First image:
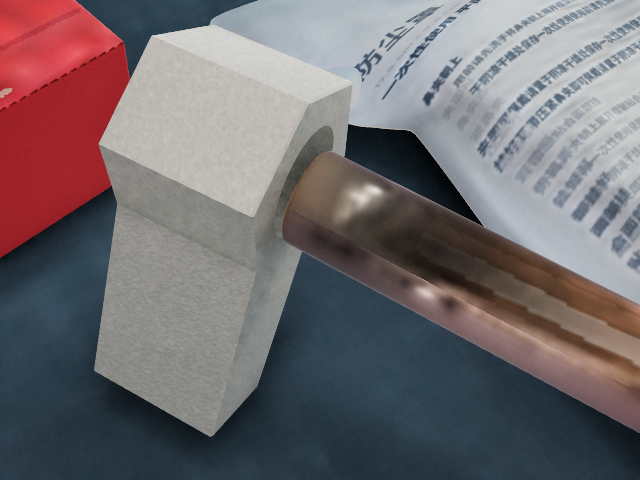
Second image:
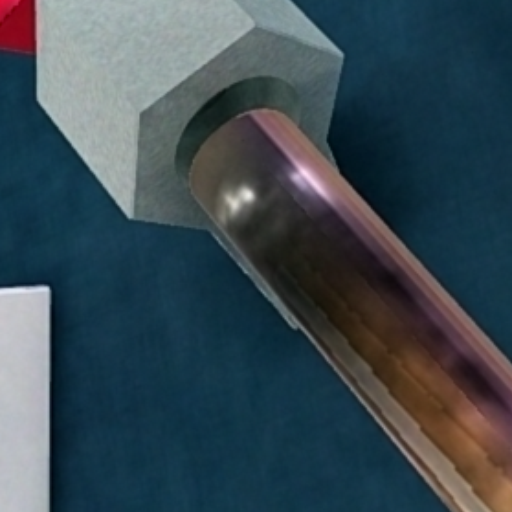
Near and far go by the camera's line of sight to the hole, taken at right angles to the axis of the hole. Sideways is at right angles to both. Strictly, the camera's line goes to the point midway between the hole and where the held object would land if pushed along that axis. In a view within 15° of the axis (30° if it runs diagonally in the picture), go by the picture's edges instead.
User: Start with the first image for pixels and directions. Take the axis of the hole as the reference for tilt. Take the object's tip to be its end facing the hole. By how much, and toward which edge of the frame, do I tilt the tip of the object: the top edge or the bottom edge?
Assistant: 3° toward the bottom edge
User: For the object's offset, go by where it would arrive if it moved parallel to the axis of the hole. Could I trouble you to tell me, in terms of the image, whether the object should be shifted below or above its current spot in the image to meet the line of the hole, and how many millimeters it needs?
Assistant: Above, 2.7 mm
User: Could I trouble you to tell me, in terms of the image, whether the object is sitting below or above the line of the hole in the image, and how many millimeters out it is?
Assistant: Below, 2.7 mm
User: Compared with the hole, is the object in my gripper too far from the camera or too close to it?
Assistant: It's too close to the camera.
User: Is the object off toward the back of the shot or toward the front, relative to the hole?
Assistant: Toward the front
